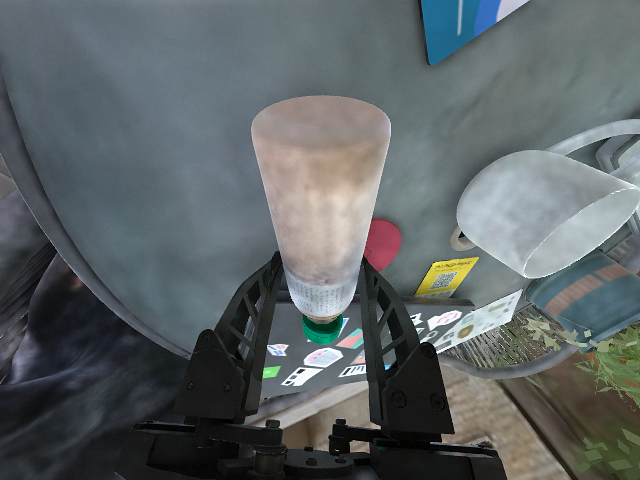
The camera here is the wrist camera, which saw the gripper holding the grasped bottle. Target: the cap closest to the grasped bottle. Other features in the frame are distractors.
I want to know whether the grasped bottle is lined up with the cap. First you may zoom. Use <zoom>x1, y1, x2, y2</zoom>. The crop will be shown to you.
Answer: <zoom>220, 200, 410, 390</zoom>
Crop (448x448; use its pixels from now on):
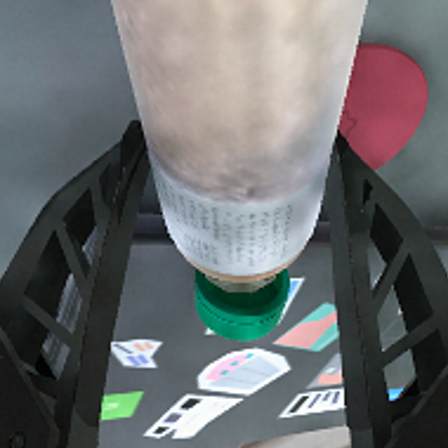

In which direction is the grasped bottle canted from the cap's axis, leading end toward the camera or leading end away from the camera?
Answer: away

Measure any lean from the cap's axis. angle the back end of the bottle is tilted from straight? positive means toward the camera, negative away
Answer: +20°

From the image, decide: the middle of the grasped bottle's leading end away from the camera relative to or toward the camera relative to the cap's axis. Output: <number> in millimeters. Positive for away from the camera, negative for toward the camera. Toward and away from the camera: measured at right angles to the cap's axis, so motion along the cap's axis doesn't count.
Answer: -5
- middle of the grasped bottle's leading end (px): (240, 249)
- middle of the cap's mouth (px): (243, 274)
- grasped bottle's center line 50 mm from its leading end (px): (239, 184)
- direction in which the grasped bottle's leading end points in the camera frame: [0.01, 0.65, 0.76]
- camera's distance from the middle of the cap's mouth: 23.7 cm
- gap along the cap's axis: 20 mm
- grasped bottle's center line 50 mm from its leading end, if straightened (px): (255, 148)
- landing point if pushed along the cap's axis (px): (235, 282)
